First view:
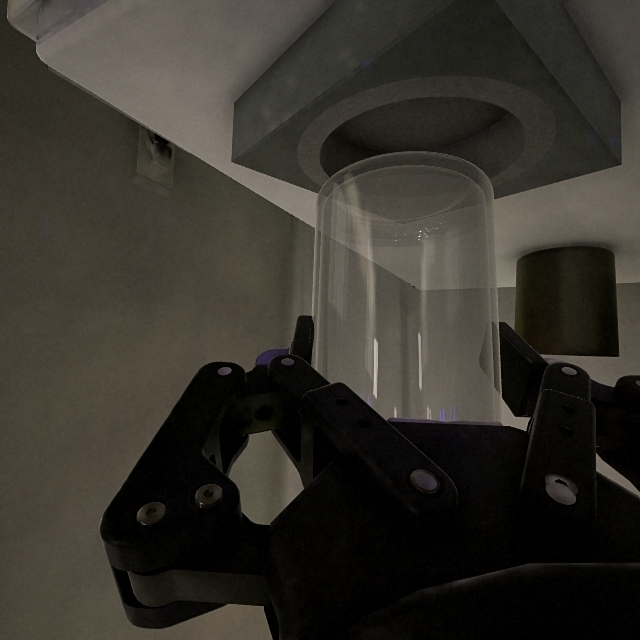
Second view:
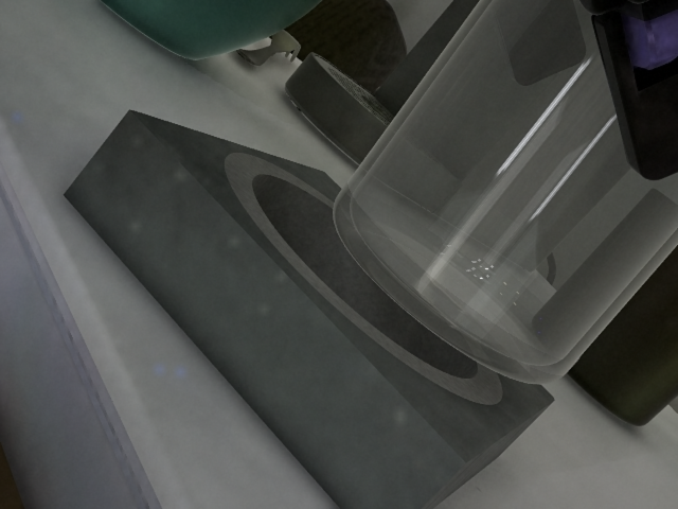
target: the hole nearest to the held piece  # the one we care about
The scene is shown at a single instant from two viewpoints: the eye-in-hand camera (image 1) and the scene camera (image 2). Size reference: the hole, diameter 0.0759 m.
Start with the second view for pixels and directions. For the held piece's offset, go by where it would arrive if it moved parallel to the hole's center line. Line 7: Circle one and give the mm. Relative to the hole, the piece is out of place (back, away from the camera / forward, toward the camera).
Back, away from the camera, 6.9 mm
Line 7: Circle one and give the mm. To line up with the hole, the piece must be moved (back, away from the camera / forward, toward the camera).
Forward, toward the camera, 6.9 mm
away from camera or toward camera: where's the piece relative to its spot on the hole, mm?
away from camera, 6.9 mm
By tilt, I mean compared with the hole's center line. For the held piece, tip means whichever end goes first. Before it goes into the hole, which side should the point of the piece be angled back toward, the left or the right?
It should be angled back toward the left.
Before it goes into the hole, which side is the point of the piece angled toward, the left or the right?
It's angled toward the right.
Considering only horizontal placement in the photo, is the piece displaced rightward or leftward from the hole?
It's displaced rightward.
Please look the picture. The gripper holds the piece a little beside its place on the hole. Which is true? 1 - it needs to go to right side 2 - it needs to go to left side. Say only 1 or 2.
2
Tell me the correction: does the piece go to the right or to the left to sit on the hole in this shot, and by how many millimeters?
To the left, 18.0 millimeters
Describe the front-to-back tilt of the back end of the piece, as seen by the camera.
Leaning toward the camera
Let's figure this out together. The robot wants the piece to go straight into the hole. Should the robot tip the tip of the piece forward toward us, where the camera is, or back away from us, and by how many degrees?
Forward toward us, 2 degrees.
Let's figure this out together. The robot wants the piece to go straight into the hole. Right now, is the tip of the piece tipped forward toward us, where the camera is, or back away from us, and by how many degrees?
Back away from us, 2 degrees.
